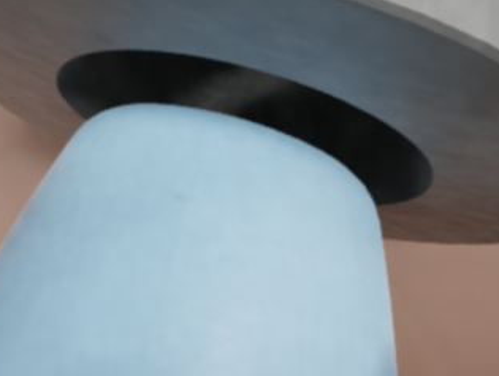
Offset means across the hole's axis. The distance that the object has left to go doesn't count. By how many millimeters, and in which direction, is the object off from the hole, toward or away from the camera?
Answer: 4.4 mm away from the camera
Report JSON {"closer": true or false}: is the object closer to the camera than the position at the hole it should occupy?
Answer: {"closer": false}
